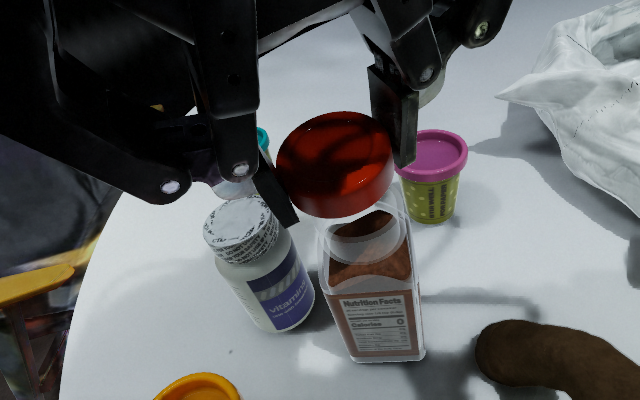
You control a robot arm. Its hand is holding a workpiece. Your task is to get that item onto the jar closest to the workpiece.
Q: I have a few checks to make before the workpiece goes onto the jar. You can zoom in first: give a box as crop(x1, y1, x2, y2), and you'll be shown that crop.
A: crop(260, 100, 470, 310)
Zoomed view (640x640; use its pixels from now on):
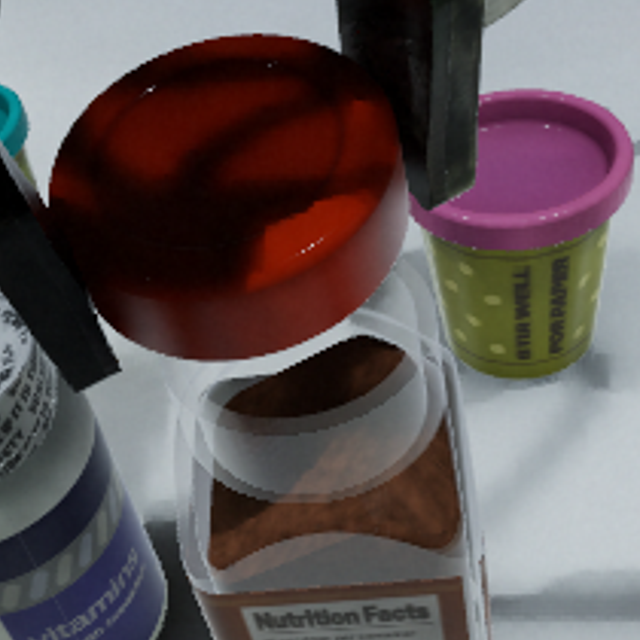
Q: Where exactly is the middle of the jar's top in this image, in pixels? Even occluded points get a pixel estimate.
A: [292, 323]
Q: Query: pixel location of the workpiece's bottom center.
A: [238, 222]
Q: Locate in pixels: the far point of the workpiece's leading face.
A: [212, 112]
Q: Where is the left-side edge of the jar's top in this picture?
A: [156, 357]
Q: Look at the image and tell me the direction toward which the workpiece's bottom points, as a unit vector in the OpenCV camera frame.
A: [0.24, 0.59, 0.77]
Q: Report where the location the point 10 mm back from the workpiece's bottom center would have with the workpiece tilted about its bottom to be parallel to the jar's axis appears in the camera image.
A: [222, 161]
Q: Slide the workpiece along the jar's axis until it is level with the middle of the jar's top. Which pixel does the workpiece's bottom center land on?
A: [259, 302]
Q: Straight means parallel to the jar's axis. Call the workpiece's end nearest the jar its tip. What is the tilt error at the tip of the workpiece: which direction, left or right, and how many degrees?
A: Right, 2°
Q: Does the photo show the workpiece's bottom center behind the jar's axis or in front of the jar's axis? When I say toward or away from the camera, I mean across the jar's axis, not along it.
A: behind
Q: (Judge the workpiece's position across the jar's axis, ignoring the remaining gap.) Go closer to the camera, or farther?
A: Closer.
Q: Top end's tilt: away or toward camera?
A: toward
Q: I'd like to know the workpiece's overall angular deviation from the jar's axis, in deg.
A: 10 degrees
